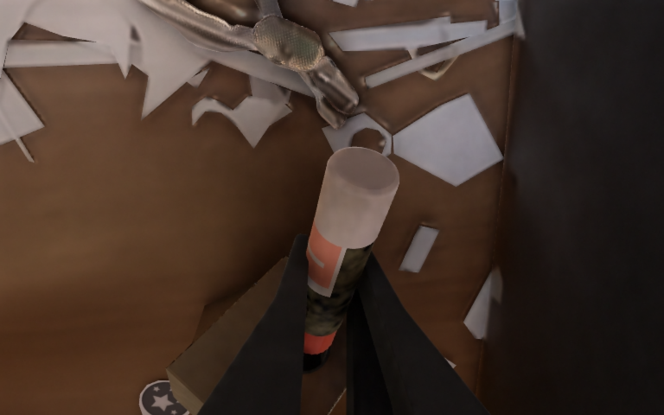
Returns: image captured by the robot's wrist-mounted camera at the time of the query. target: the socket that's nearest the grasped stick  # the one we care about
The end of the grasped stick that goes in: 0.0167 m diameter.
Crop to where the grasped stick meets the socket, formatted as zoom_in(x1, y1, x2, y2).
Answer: zoom_in(210, 235, 390, 415)
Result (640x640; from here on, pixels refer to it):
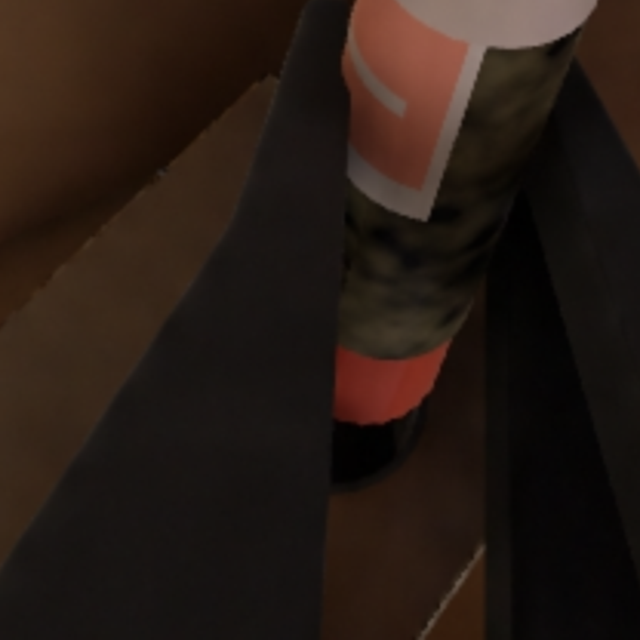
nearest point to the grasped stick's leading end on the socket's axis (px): (345, 345)
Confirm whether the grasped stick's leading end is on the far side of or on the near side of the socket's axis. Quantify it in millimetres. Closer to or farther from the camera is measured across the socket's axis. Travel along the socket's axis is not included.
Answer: 0.3 mm to the near side
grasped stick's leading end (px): (360, 352)
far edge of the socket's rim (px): (356, 313)
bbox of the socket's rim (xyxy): [238, 308, 418, 484]
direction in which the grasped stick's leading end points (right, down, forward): [-0.19, 0.70, 0.69]
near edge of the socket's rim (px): (300, 478)
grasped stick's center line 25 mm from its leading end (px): (402, 221)
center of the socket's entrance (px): (329, 393)
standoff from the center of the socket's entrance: 12.4 mm
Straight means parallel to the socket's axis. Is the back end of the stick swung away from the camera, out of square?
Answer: Yes
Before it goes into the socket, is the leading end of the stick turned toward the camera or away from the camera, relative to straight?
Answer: toward
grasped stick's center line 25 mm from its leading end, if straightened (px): (400, 237)
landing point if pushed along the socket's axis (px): (343, 400)
